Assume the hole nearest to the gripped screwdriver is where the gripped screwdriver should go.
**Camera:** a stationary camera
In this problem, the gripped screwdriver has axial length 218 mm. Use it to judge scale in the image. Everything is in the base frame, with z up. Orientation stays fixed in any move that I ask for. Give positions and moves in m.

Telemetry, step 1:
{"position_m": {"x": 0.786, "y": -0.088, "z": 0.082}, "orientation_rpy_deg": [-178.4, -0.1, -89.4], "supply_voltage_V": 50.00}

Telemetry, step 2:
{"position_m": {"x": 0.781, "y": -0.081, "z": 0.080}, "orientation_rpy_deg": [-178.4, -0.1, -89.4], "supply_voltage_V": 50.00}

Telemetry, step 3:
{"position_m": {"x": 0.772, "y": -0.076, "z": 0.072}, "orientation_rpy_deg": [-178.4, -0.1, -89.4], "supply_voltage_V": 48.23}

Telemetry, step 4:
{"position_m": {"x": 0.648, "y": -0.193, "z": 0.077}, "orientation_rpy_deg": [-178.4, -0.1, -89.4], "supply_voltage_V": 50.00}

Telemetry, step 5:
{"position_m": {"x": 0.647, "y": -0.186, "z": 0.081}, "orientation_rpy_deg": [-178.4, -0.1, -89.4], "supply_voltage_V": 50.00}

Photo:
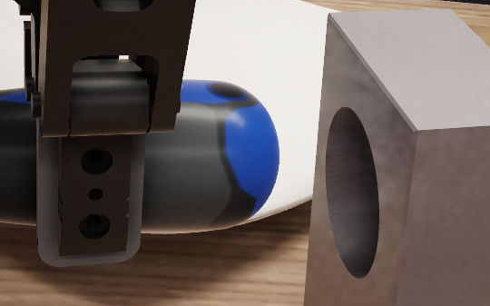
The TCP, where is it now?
{"x": 0.647, "y": -0.186, "z": 0.081}

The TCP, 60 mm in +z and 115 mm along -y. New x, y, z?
{"x": 0.647, "y": -0.301, "z": 0.141}

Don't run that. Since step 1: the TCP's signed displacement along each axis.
{"x": -0.139, "y": -0.098, "z": -0.001}
